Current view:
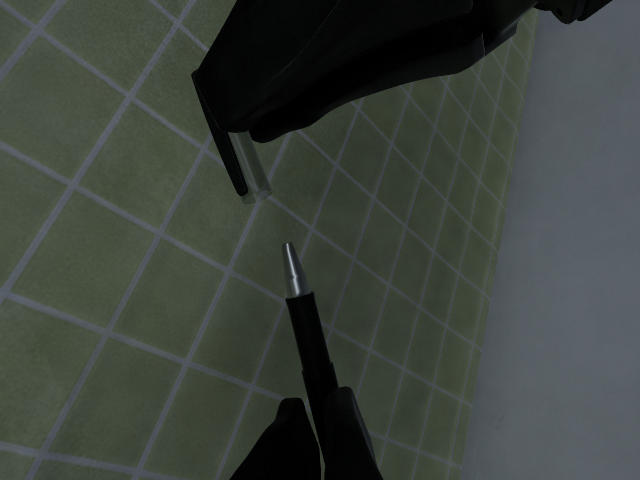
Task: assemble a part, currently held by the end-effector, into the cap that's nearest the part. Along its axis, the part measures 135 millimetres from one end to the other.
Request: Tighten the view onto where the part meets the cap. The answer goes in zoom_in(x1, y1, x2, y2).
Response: zoom_in(170, 140, 390, 360)
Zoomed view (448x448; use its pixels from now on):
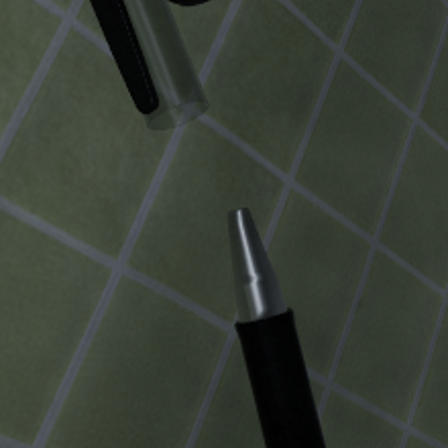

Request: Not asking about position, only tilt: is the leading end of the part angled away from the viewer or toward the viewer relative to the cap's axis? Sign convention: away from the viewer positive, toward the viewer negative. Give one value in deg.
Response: -10

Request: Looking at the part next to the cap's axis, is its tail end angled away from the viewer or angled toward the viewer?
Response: Away

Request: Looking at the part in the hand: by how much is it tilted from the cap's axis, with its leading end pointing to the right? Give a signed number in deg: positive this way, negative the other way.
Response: 8

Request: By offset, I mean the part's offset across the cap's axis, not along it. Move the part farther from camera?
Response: Yes

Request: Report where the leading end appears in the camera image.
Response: (237, 209)

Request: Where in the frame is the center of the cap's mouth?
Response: (178, 116)

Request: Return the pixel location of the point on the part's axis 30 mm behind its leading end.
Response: (288, 416)

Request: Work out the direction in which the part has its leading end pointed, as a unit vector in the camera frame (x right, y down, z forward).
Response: [-0.24, -0.97, 0.00]

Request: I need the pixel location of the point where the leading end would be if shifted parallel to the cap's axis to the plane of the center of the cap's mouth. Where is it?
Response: (193, 99)
